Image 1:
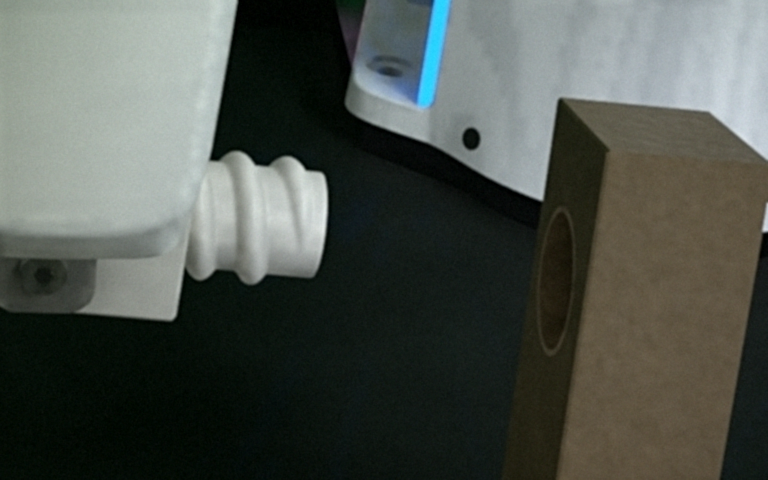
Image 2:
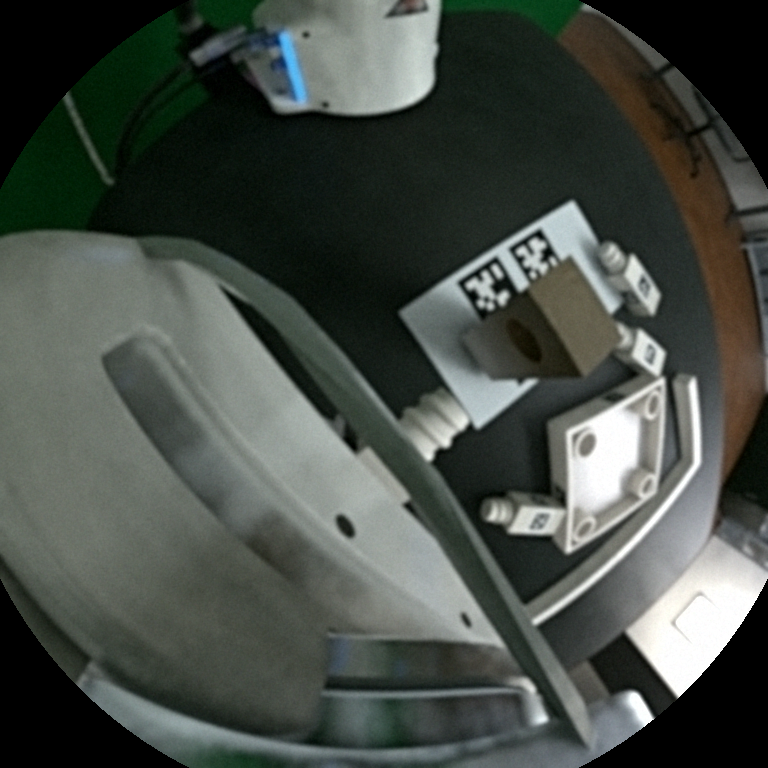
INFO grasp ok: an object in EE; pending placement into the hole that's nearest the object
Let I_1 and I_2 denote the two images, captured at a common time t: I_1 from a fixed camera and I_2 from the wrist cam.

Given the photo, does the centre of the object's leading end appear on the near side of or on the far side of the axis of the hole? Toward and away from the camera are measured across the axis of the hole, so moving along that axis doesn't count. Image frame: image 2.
Near side

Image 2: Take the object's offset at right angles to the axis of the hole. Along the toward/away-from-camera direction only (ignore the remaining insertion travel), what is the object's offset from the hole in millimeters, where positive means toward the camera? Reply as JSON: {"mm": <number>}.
{"mm": 7.2}

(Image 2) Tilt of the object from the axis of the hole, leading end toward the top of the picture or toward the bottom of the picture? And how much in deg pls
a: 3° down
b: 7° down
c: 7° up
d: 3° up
d

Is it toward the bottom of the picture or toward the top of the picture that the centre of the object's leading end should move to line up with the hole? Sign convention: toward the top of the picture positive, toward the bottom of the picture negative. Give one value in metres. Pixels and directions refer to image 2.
+0.0036

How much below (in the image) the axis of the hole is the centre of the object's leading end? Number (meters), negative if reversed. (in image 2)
+0.0036

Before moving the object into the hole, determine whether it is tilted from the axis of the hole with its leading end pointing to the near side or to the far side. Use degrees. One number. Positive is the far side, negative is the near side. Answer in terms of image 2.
+1
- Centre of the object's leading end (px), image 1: (316, 225)
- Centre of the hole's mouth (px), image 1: (555, 280)
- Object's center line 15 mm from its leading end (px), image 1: (237, 217)
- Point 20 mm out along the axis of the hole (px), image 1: (453, 272)
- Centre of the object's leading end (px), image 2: (455, 404)
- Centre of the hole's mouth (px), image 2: (524, 341)
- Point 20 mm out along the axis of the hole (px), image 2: (494, 364)
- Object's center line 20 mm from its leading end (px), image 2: (419, 433)
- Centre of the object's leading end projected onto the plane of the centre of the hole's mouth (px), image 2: (533, 343)
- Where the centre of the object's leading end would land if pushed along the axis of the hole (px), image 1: (564, 246)

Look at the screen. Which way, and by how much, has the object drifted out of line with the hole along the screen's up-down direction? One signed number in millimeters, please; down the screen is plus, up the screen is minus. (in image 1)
-6.7 mm

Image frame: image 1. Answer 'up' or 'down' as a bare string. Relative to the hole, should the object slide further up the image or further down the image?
down
